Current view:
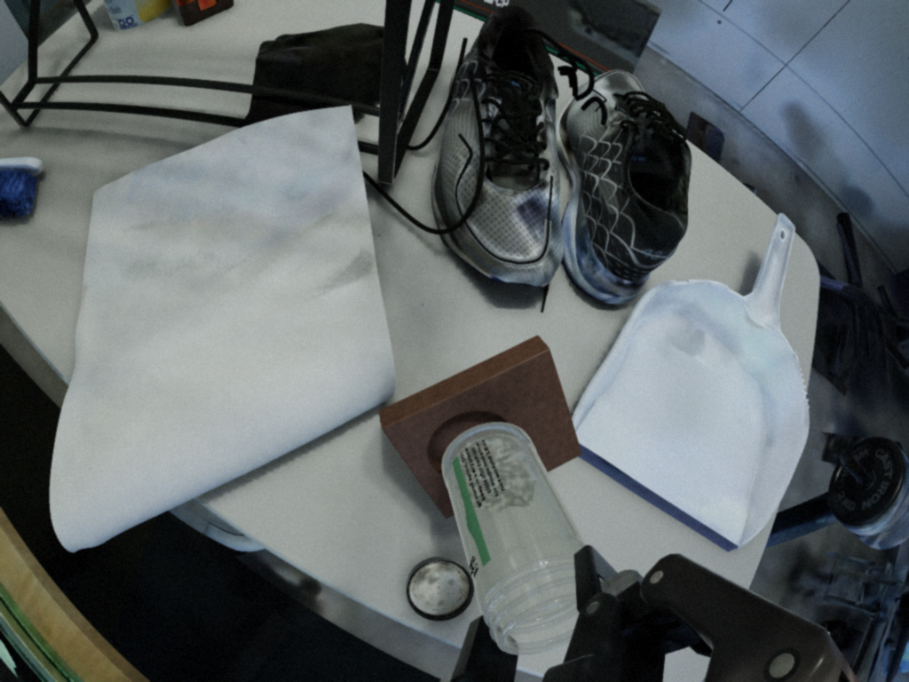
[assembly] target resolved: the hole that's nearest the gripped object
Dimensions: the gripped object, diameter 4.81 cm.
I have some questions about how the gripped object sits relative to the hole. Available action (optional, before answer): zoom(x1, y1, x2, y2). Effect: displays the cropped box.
zoom(360, 270, 760, 670)
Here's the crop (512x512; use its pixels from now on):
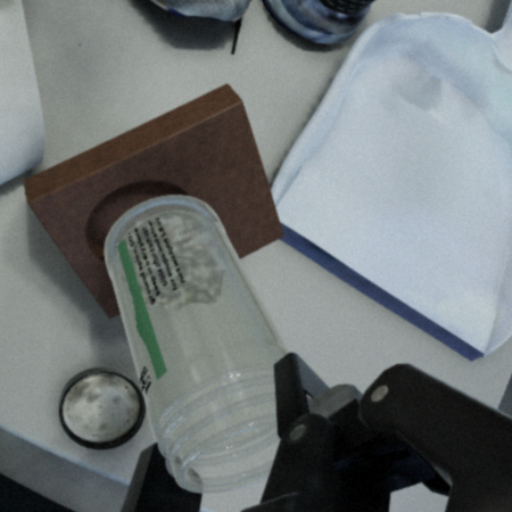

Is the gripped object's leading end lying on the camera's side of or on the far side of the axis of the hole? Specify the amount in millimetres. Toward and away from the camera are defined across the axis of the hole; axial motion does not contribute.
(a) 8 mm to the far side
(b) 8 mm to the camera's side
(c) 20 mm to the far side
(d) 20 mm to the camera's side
b

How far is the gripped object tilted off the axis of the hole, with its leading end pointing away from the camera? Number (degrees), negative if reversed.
2

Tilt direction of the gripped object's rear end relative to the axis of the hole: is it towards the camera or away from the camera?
Towards
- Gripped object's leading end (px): [162, 241]
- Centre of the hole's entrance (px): [141, 226]
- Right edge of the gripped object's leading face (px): [218, 219]
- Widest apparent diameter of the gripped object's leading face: 120 px
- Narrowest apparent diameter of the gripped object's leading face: 86 px
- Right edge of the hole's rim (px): [193, 205]
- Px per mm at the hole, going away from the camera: 1.7
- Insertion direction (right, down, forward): [-0.22, -0.44, 0.87]
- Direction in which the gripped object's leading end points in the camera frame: [-0.19, -0.42, 0.89]
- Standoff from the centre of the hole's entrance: 21 mm
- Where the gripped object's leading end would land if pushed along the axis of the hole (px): [149, 209]
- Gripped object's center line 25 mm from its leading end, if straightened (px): [181, 285]
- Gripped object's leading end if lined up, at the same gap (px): [154, 259]
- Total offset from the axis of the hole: 10 mm
